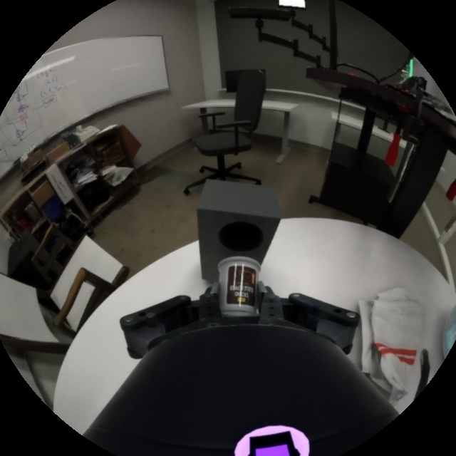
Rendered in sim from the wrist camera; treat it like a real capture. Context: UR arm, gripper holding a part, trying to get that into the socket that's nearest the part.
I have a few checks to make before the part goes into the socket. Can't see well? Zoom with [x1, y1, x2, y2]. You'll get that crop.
[180, 180, 320, 320]
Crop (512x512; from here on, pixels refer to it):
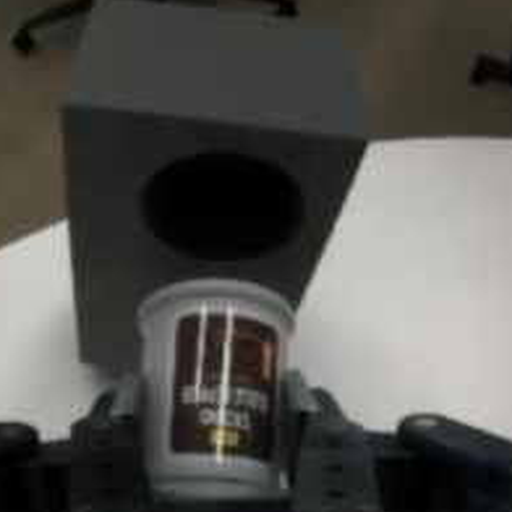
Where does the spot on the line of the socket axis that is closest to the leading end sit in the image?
(219,268)
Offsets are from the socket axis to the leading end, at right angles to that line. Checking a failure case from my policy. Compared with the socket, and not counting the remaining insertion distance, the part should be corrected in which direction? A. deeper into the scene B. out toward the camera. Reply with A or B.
B
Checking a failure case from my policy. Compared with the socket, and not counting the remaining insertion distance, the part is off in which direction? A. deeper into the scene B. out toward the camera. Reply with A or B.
A
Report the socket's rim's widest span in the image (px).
165 px
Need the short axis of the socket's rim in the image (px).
108 px
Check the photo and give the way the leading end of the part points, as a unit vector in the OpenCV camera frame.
[0.08, -0.76, 0.64]
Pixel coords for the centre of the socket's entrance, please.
(222,212)
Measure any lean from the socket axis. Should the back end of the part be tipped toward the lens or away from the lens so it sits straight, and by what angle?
Toward the lens, 3°
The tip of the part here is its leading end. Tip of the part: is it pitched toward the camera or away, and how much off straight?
Toward, 3°
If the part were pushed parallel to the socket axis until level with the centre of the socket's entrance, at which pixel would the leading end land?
(219,264)
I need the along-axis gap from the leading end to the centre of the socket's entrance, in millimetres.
18.8 mm
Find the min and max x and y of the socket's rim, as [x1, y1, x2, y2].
[139, 152, 305, 260]
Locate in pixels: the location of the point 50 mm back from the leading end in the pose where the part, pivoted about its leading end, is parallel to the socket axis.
(207,487)
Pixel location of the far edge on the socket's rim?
(220,260)
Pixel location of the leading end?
(217,317)
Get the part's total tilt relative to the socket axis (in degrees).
3°
